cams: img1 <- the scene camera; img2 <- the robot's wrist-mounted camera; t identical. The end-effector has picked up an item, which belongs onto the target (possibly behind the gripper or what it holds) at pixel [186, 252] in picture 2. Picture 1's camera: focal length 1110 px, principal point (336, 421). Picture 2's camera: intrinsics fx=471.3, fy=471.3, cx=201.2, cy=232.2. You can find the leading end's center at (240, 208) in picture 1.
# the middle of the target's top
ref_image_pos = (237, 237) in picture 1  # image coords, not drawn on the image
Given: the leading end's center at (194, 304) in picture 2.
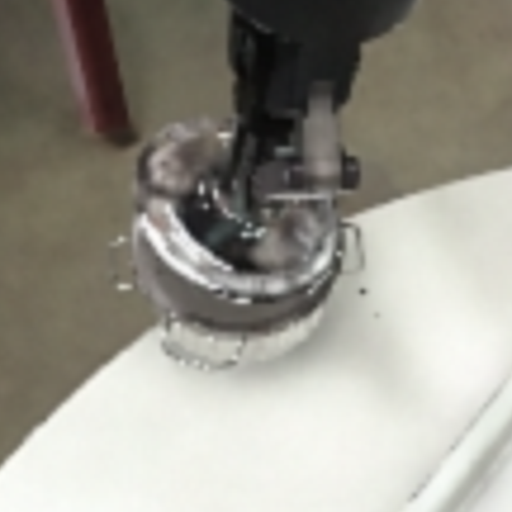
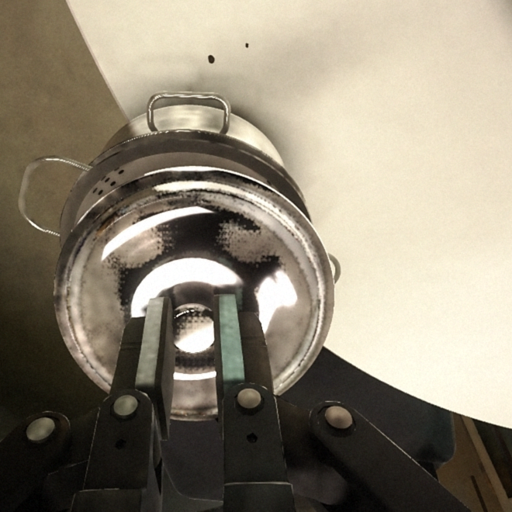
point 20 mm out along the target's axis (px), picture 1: (236, 212)
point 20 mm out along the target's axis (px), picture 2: (183, 289)
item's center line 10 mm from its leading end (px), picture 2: (193, 318)
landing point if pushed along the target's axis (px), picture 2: (196, 250)
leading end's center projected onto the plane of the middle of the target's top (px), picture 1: (242, 244)
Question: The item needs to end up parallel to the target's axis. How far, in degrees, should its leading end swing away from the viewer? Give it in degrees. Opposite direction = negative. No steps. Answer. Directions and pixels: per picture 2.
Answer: -21
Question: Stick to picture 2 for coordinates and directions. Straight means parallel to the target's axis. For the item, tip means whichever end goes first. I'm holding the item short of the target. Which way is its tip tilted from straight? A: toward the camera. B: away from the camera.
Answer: B
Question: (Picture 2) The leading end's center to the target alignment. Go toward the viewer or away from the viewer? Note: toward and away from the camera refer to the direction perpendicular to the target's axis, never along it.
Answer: away
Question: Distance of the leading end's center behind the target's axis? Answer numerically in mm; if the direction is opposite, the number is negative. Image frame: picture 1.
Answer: -4.0
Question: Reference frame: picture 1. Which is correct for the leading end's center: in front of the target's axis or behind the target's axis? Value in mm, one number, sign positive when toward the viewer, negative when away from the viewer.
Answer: 4.0
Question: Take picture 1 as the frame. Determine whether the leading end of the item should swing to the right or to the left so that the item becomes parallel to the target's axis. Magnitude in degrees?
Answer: 21° right
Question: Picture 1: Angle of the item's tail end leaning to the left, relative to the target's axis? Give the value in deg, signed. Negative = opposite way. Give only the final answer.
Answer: -21
